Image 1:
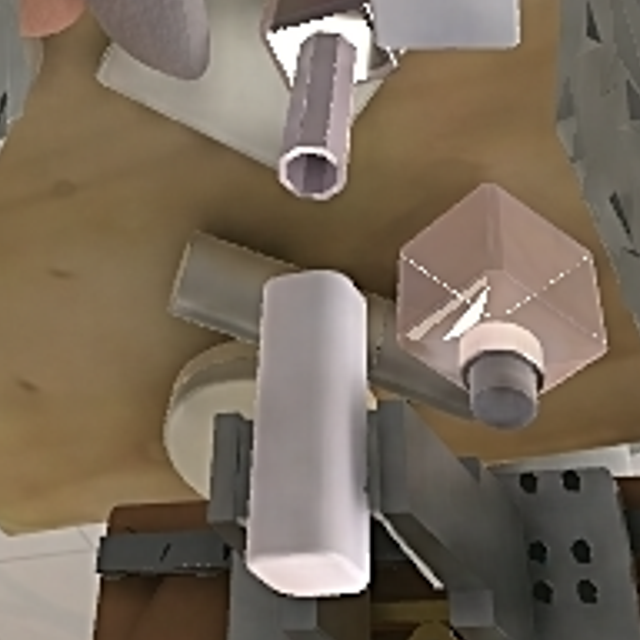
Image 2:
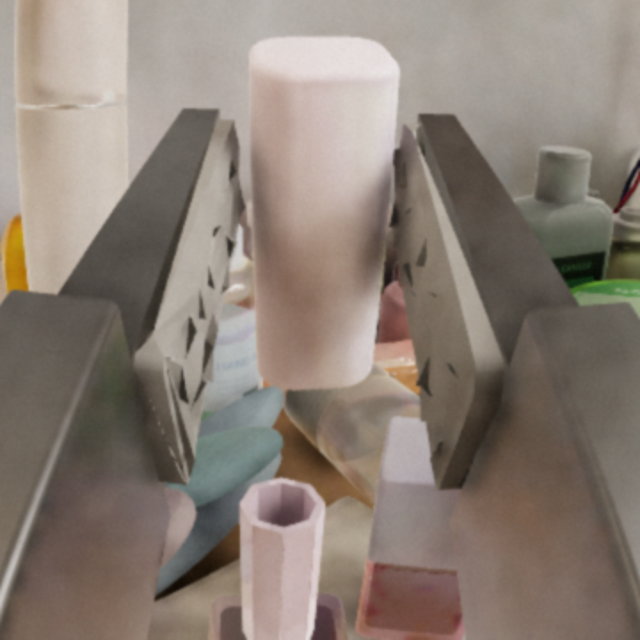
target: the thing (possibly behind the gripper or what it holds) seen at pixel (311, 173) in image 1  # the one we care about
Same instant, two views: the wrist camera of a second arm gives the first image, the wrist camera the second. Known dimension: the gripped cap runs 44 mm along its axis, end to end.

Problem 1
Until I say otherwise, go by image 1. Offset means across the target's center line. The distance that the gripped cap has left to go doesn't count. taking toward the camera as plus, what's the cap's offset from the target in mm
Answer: +1.3 mm

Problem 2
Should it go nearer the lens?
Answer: No

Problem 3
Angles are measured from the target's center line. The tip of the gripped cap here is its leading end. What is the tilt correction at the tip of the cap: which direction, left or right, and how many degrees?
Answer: Right, 5°

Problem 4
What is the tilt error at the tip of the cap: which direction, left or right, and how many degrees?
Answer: Left, 5°

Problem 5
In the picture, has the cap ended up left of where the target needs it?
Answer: No

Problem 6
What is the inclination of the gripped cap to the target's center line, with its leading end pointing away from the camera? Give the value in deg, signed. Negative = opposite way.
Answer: -13
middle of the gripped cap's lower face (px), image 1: [315, 294]
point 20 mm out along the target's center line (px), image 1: [301, 248]
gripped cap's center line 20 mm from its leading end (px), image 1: [311, 411]
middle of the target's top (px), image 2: [282, 504]
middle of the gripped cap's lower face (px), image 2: [312, 350]
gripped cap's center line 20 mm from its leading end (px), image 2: [316, 233]
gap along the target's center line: 31.2 mm
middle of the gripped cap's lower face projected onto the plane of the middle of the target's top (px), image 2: [304, 505]
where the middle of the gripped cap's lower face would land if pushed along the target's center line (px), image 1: [329, 171]

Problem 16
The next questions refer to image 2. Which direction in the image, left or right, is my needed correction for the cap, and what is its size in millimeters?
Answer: Left, 3.7 mm

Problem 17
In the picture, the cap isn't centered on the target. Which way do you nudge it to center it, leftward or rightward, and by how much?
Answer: Leftward, 3.7 mm
